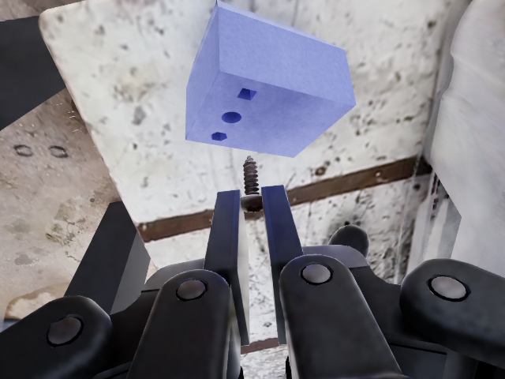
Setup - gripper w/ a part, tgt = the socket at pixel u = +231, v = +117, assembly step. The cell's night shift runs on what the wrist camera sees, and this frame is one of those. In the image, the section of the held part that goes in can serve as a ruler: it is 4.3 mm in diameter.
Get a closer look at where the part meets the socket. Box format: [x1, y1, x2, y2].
[150, 80, 300, 230]
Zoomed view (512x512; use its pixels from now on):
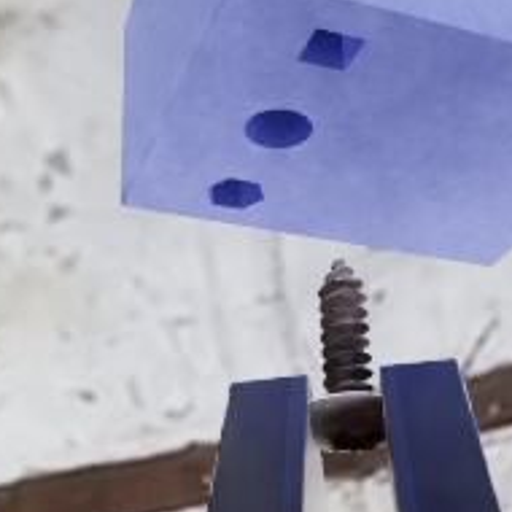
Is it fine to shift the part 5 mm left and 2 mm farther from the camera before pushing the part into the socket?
Yes. It's already straight, so go ahead.
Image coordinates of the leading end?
[339, 261]
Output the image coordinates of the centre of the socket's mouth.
[278, 129]
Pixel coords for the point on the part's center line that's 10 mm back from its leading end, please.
[345, 366]
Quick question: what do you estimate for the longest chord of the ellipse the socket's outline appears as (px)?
69
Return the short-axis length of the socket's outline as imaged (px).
39
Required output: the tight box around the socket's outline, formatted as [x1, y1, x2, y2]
[244, 109, 312, 148]
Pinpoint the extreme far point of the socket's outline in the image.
[280, 148]
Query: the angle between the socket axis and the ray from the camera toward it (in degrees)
56
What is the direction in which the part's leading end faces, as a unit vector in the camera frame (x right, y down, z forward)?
[-0.06, -0.92, 0.38]
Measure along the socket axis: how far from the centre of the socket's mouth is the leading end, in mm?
15 mm
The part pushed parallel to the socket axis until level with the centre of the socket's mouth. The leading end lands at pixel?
[330, 115]
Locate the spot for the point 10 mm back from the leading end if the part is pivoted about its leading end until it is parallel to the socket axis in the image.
[345, 367]
